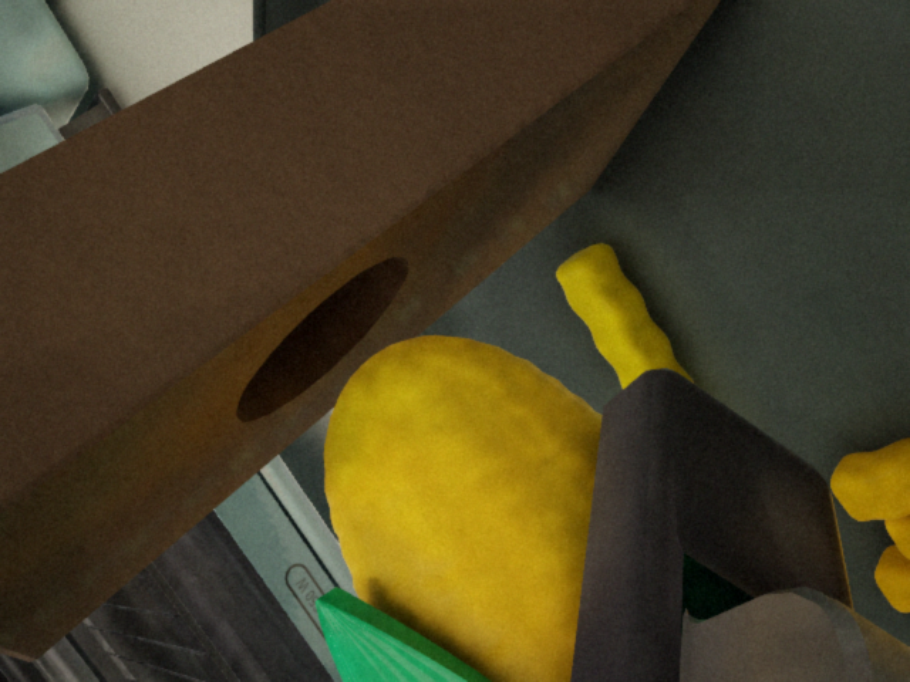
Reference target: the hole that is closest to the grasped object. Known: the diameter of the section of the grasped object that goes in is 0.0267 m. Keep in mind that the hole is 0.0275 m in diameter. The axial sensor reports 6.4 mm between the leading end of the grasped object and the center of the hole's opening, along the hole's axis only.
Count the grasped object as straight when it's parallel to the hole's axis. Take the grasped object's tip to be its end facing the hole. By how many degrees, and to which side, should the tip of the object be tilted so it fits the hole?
8.1° to the left
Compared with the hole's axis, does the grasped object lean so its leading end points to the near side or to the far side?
far side
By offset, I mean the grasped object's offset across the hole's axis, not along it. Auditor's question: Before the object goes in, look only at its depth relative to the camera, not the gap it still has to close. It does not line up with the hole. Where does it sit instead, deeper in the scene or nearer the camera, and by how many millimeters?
Nearer the camera, 2.6 mm
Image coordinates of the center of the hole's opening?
[326, 340]
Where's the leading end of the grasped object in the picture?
[375, 361]
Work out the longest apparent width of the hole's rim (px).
231 px
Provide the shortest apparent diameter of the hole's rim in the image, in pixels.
55 px
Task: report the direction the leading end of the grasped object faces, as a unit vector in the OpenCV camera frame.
[-0.59, -0.75, 0.30]
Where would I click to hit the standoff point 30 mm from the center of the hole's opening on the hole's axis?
[505, 522]
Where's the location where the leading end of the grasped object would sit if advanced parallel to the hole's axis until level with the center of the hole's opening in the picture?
[337, 322]
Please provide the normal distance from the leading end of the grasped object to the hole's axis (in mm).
3.6 mm
